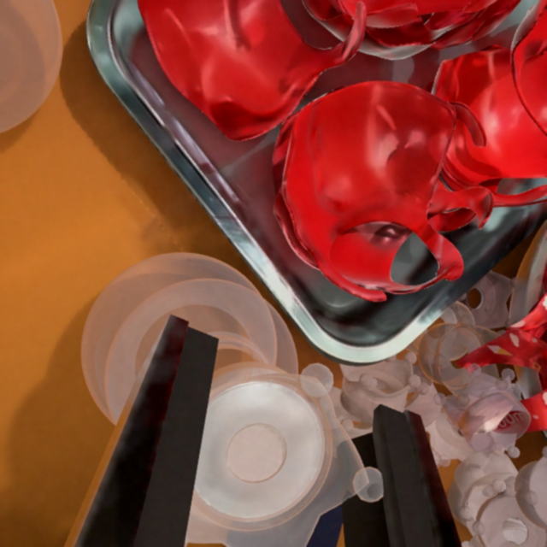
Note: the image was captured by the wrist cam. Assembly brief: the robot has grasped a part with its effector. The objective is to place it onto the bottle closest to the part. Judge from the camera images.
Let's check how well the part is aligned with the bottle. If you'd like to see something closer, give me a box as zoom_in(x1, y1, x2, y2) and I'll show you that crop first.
zoom_in(120, 300, 360, 540)
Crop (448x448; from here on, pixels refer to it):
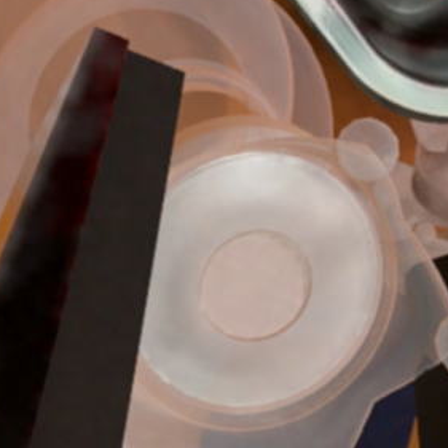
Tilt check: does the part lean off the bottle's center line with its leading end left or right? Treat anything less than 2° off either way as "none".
Right
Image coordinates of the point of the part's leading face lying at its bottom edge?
(236, 373)
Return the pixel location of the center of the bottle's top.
(195, 183)
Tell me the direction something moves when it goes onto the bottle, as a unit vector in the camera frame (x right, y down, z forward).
[-0.30, -0.01, 0.95]
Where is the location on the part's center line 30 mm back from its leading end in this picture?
(280, 340)
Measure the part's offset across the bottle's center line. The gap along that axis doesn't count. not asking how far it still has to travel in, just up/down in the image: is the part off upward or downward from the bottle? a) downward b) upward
a
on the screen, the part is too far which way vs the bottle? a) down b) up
a
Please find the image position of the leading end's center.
(237, 245)
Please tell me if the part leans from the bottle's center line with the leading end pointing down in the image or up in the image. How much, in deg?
Up, 3°
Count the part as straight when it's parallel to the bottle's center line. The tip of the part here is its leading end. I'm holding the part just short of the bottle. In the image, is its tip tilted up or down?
Up
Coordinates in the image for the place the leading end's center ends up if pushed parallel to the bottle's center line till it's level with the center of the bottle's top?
(196, 194)
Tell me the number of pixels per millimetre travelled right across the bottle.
5.6
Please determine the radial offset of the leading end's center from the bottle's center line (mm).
2.0 mm
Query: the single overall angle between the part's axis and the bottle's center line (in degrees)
6°
